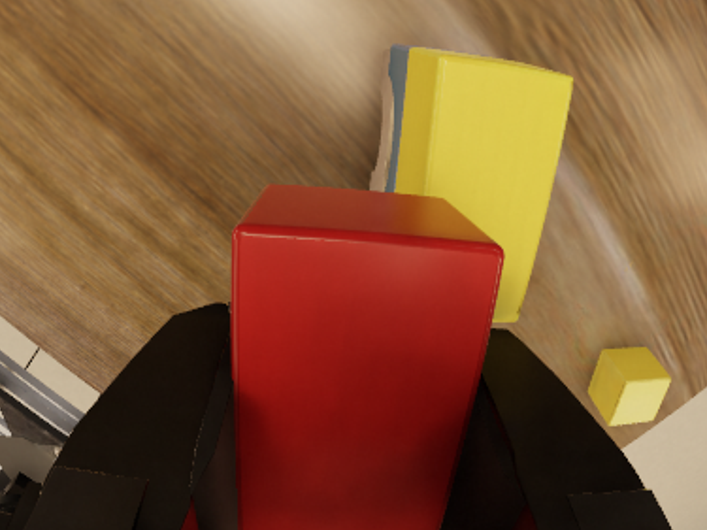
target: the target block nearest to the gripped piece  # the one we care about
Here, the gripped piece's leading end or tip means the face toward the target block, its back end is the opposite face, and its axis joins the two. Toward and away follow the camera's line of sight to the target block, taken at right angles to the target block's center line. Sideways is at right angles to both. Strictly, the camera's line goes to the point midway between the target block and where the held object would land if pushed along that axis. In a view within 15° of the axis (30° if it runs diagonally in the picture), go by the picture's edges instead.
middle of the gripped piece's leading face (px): x=342, y=356
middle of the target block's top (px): x=488, y=205
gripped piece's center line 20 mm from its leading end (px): x=345, y=418
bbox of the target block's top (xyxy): [402, 52, 577, 326]
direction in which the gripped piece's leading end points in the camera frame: [-0.01, -0.40, 0.92]
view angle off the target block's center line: 28 degrees
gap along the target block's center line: 24 mm
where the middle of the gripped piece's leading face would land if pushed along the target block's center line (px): x=334, y=292
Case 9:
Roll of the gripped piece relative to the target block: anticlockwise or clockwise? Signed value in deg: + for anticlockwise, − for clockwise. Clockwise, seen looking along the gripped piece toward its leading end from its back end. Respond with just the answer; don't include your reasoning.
-1
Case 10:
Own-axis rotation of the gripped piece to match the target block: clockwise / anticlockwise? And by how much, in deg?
1 degree anticlockwise
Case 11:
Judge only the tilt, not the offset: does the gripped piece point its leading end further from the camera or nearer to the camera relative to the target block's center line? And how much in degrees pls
9 degrees further
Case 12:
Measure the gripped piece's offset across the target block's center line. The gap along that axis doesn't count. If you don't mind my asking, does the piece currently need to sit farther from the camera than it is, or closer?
closer
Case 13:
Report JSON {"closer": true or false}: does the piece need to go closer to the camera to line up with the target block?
{"closer": true}
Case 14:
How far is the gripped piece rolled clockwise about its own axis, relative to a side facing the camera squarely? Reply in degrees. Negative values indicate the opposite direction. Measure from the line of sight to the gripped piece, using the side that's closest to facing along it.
8
